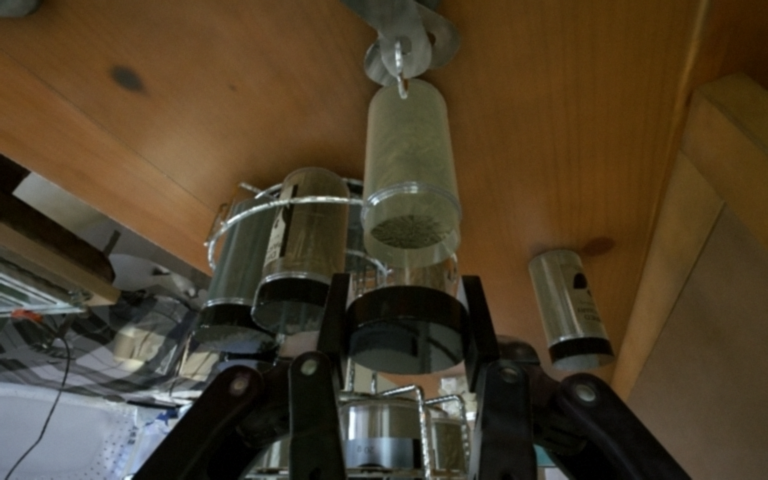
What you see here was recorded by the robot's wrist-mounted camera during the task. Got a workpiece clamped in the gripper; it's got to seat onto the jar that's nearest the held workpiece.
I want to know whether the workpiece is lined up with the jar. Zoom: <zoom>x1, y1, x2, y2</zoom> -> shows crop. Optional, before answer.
<zoom>290, 150, 540, 400</zoom>
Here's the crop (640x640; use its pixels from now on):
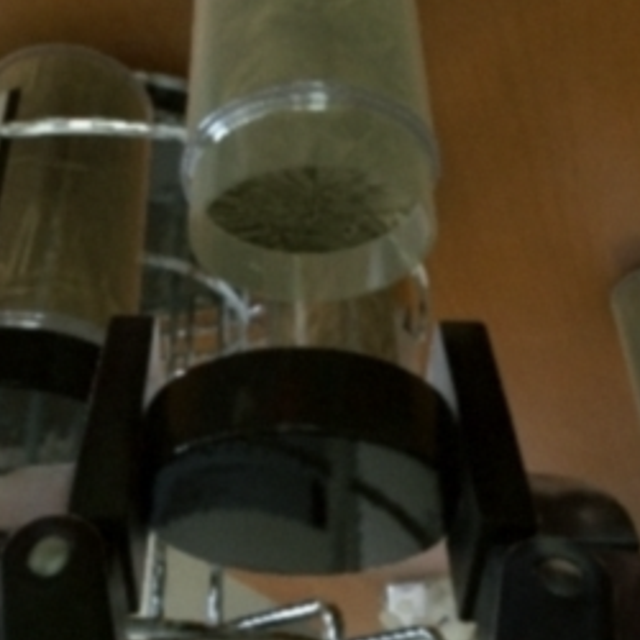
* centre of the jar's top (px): (312,239)
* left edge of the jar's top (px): (188,243)
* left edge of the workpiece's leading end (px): (144,434)
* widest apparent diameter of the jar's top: 250 px
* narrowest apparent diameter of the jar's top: 142 px
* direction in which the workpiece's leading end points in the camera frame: [0.04, -0.74, 0.67]
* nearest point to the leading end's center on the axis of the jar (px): (318,426)
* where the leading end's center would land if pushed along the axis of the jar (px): (293,248)
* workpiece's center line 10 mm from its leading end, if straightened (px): (299,502)
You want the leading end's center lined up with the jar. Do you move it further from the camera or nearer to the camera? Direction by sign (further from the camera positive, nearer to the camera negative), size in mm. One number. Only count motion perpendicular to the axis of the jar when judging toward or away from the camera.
-2.5
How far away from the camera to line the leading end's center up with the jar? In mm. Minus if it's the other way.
-2.5
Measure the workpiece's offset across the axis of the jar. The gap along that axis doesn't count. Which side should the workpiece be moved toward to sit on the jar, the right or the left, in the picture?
right
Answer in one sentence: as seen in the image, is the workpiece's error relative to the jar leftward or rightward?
Its error is leftward.
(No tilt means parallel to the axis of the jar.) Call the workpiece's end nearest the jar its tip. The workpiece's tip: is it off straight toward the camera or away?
Away, by 7°.
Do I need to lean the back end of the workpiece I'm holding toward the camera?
No.
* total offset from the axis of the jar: 4.0 mm
